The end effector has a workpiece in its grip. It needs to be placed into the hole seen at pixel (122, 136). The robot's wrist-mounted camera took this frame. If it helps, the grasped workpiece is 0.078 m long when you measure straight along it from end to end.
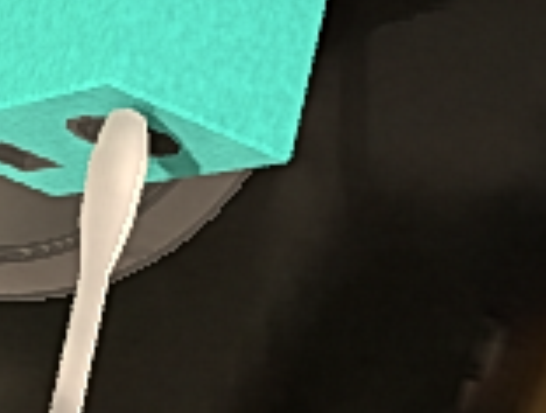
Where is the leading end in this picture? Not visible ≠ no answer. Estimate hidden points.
[129, 108]

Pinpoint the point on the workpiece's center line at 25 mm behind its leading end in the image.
[73, 375]

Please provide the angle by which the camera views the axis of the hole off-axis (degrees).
74°

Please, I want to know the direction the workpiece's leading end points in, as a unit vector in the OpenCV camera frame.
[0.20, -0.91, 0.37]

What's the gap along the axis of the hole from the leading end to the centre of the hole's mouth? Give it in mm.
0.1 mm

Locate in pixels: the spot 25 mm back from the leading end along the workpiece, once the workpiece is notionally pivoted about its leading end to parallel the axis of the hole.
[62, 395]

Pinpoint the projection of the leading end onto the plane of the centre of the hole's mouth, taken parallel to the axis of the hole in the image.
[130, 107]

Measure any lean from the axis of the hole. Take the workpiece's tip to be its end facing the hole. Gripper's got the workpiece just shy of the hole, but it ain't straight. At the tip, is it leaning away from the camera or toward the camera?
Away

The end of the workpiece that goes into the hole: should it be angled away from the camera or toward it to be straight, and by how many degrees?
Toward the camera, 16°

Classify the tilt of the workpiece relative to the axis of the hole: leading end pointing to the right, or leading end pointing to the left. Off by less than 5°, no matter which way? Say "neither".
neither

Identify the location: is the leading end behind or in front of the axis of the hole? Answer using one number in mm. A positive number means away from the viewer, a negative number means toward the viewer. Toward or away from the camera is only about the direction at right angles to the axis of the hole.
-9.5
